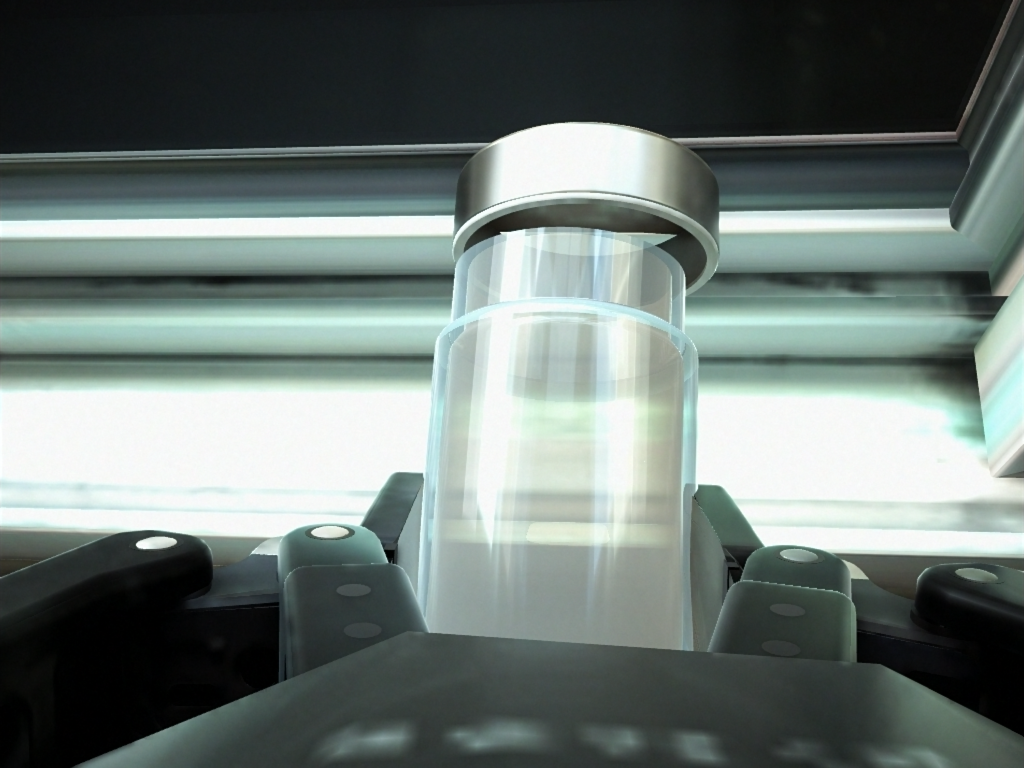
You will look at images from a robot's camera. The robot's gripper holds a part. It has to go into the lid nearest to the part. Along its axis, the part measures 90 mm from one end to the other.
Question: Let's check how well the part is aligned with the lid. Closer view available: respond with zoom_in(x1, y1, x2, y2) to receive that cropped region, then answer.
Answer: zoom_in(320, 120, 940, 740)
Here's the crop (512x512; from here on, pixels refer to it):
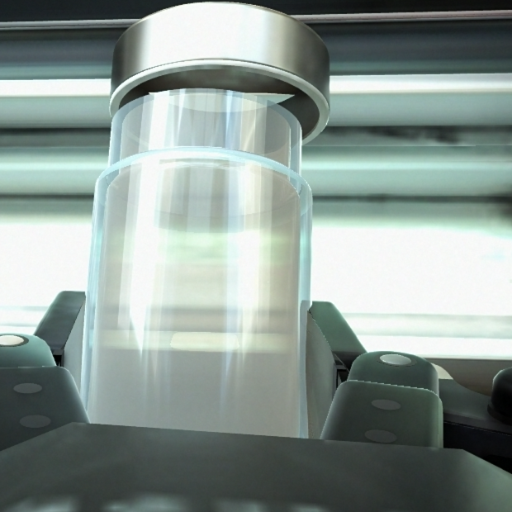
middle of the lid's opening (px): (218, 117)
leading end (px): (205, 131)
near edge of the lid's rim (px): (220, 67)
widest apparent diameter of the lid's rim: 200 px
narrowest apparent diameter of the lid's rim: 89 px
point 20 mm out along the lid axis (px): (214, 210)
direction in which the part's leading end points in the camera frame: [0.06, -0.94, 0.33]
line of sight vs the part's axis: 65.2°
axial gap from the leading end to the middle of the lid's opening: 2.2 mm
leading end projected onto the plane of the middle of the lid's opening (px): (206, 121)
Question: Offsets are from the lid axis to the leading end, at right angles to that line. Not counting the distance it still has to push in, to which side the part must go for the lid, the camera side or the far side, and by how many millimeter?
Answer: To the camera side, 2.0 mm.
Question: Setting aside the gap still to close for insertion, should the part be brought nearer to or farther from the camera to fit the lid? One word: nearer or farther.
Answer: nearer
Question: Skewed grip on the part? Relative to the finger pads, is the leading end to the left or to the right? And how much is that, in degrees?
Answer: right, 0.6°
